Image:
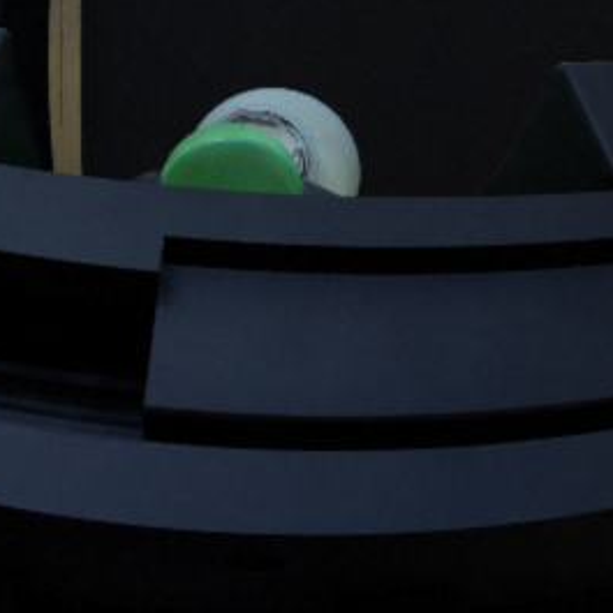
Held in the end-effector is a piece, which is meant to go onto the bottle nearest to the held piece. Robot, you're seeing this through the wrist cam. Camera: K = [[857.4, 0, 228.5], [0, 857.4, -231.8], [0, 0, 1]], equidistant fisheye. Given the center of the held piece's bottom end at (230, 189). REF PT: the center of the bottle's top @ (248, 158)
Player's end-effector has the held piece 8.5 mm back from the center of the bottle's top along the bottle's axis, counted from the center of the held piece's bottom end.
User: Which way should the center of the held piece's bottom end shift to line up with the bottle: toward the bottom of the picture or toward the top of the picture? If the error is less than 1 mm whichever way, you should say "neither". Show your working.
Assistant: Leading end at (230, 189), bottle at (248, 158)
Gap along the axis ≈ 8.5 mm
Pushed straight on, it lands at (235, 190)
Its miss has a component of 31.9 px toward the bottom of the picture
Scale that way ≈ 4.99 px/mm
Offset = 31.9 / 4.99 = 6.4 mm
Answer: Up
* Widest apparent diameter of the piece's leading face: 139 px
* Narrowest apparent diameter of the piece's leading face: 130 px
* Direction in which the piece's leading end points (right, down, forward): [-0.01, 0.29, 0.96]
